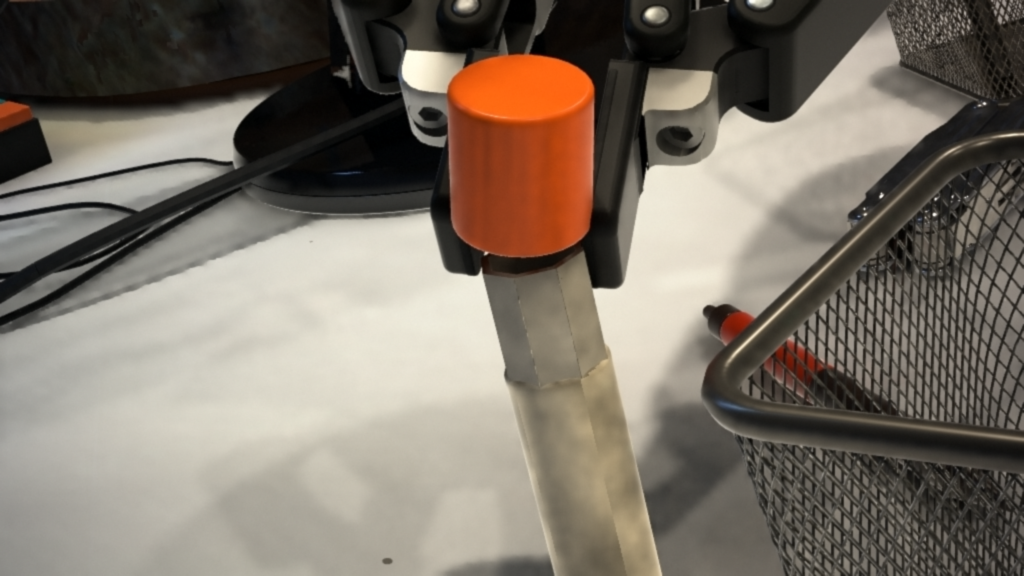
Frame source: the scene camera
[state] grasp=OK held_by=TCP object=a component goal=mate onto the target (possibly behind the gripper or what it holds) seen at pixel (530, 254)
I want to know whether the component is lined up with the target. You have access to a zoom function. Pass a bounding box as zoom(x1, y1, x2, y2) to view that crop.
zoom(390, 30, 680, 320)
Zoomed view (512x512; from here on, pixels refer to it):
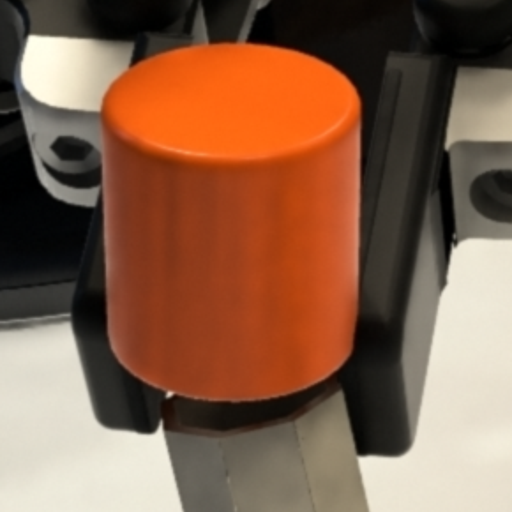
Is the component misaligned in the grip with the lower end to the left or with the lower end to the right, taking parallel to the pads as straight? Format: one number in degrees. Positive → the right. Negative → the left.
-1
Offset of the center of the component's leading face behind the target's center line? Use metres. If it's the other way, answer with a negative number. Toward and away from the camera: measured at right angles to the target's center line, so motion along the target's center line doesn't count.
0.000
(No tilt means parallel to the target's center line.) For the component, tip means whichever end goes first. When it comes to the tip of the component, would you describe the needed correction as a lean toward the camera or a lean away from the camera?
Toward
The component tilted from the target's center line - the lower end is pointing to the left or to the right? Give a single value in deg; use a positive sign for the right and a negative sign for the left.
-11
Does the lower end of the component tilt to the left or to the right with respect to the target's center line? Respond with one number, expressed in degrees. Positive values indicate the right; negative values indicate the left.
-11
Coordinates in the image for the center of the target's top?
x=248, y=395
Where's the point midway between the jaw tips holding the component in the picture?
x=240, y=387
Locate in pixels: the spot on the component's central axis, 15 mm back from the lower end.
x=231, y=204
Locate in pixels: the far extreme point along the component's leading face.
x=222, y=275
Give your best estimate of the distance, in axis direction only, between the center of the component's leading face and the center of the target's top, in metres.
0.006
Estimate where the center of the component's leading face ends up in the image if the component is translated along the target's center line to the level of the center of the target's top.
x=246, y=395
